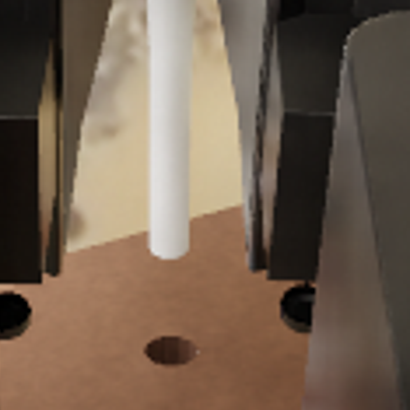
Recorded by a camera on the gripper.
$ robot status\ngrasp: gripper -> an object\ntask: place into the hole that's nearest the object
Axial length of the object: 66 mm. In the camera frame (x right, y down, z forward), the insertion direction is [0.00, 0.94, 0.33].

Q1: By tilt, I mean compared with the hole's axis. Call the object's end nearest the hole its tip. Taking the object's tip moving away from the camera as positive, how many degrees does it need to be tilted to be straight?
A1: -2°
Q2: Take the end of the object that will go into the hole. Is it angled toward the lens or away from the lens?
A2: Away from the lens
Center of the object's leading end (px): [169, 248]
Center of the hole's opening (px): [171, 350]
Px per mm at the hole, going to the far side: 5.1
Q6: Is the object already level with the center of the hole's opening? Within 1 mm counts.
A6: No
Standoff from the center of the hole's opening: 12 mm
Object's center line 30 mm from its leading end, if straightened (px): [171, 5]
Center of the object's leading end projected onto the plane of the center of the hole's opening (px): [168, 339]
